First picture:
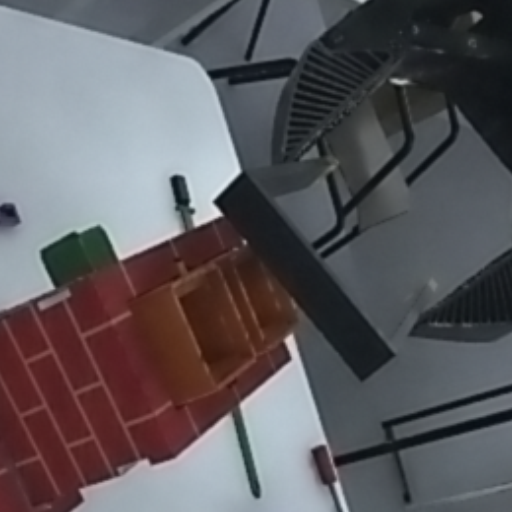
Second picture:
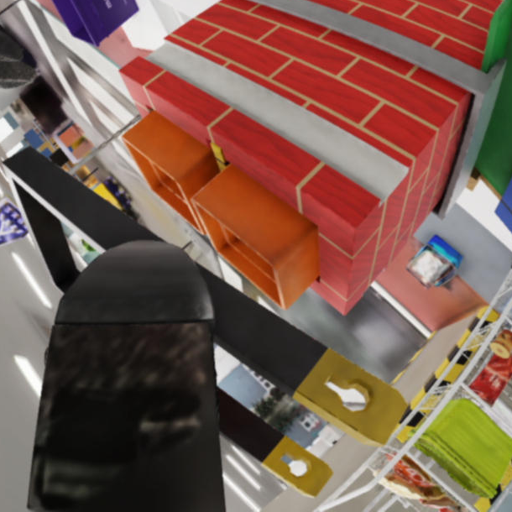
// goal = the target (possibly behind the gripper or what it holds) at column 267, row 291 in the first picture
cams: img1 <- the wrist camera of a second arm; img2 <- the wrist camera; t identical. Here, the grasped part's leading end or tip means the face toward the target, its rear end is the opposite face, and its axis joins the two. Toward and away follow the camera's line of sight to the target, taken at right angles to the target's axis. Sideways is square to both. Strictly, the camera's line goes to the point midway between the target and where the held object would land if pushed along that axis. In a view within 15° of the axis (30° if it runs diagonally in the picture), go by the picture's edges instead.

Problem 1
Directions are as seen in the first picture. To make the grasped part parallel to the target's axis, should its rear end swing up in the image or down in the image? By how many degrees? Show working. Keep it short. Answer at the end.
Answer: Leading end at (332,262)
10 mm back along its center line: (351,244)
If it were straight, that would be at (355,252)
The difference has a component of 8.5 px up in the image
At about 2.63 px/mm, that's 8.5 / 2.63 = 3.2 mm
Its rear end leans asin(3.2 / 10) = 19° that way, so its leading end points down in the image
Answer: 19° down
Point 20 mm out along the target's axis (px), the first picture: (309,273)
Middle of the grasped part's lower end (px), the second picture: (175,313)
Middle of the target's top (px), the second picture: (239,257)
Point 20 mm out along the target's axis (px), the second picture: (198,295)
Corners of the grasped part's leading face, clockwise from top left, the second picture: (30,145), (413,398), (333,472), (71,267)
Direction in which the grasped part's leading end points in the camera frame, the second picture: [0.68, -0.50, 0.54]
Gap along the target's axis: 30.5 mm
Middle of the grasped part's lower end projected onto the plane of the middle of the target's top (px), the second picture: (238,256)
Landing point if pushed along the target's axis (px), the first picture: (266,290)
